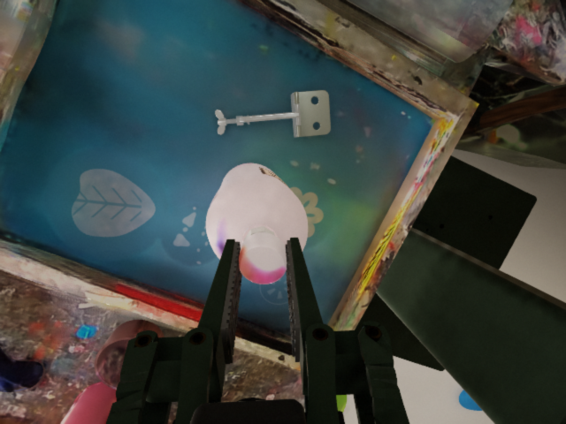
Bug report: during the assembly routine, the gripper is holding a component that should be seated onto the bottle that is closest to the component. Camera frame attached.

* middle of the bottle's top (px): (261, 247)
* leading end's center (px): (263, 252)
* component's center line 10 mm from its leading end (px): (263, 260)
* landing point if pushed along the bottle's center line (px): (261, 244)
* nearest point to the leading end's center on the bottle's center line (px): (263, 255)
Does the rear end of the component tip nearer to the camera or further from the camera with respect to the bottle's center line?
further
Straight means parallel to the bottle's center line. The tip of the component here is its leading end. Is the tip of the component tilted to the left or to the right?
The tip is tilted to the right.
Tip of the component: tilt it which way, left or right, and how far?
7° to the left
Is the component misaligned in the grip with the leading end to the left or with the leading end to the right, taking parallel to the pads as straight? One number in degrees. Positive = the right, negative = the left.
0
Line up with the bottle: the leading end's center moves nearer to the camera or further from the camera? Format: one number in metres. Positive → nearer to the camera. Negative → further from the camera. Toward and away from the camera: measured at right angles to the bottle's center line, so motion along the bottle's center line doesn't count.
-0.0021
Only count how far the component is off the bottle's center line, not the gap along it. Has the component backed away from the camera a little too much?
No
